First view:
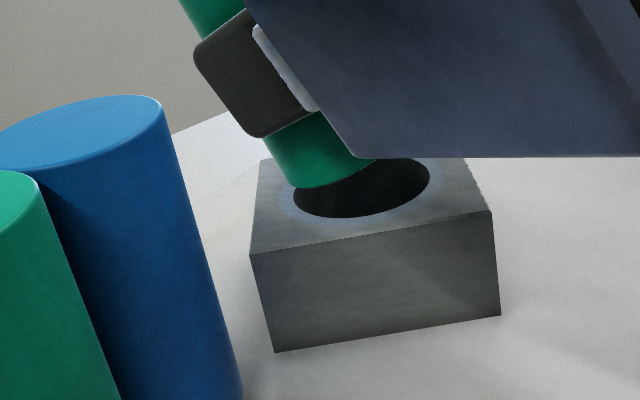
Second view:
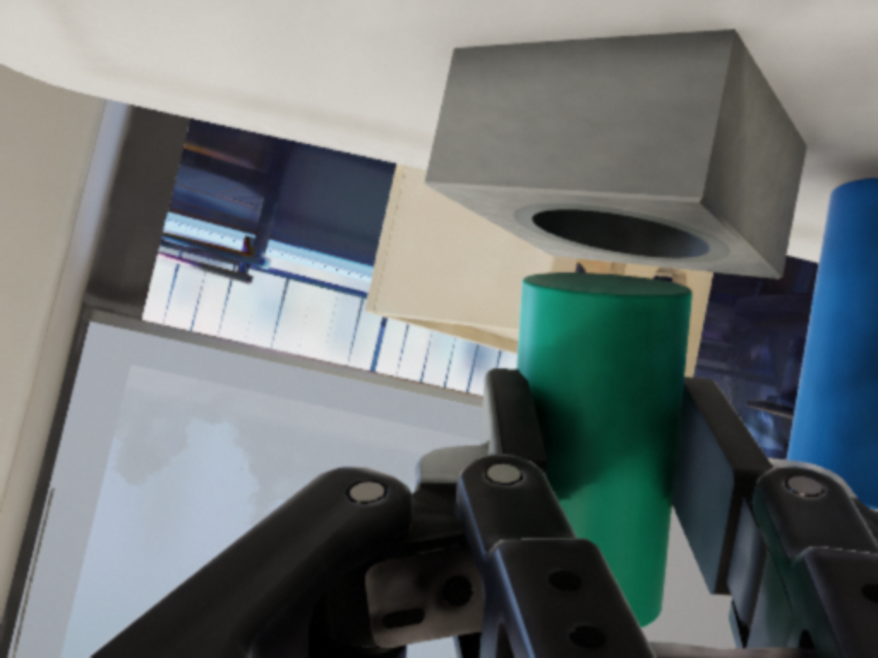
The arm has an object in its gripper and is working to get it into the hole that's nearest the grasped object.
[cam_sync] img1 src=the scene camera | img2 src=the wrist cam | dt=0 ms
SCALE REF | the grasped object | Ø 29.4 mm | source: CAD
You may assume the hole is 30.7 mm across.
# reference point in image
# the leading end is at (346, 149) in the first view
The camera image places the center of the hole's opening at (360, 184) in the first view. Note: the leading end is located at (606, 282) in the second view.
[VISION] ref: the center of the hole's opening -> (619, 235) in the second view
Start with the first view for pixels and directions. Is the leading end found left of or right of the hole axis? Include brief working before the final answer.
Leading end at (346, 149), hole at (360, 184)
Gap along the axis ≈ 8.3 mm
Pushed straight in, it lands at (352, 183)
Its miss has a component of 8.0 px left
Scale that way ≈ 4.47 px/mm
Offset = 8.0 / 4.47 = 1.8 mm
=> left
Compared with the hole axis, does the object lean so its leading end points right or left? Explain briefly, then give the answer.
Leading end at (346, 149)
10 mm back along its center line: (325, 111)
If it were straight, that would be at (338, 107)
The difference has a component of 14.0 px left
At about 4.66 px/mm, that's 14.0 / 4.66 = 3.0 mm
Its back end leans asin(3.0 / 10) = 17° that way, so its leading end points right
=> right
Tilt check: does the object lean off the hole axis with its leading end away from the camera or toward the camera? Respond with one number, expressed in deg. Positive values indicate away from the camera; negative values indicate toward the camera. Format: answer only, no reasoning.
-1
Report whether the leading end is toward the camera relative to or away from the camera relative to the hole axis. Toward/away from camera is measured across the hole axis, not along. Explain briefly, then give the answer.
The first view: leading end at (346, 149), hole at (360, 184)
The second view: leading end at (606, 282), hole at (619, 235)
Let g be the gap along the axis, d the offset away from the first view's camera, and s the offset to the right in the first view
s ≈ -1.8 mm
In the first view it looks 8.1 mm out along the axis: 0.9 g + 0.43 d = 8.1
In the second view it looks -0.6 mm across the axis (right is positive): -0.91 d - 0.42 s = -0.6
Solving: g = 8.3 mm, d = 1.5 mm
=> away
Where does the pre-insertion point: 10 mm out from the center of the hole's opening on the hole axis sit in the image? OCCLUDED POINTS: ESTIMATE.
(353, 143)
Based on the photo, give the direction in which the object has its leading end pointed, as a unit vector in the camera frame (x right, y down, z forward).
[0.47, 0.79, 0.39]
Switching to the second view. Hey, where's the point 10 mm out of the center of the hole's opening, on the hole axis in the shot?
(607, 291)
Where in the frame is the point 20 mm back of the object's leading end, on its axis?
(597, 393)
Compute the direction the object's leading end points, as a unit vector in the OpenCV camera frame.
[0.05, -0.98, -0.18]
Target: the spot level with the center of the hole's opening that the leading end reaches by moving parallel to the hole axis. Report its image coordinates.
(615, 237)
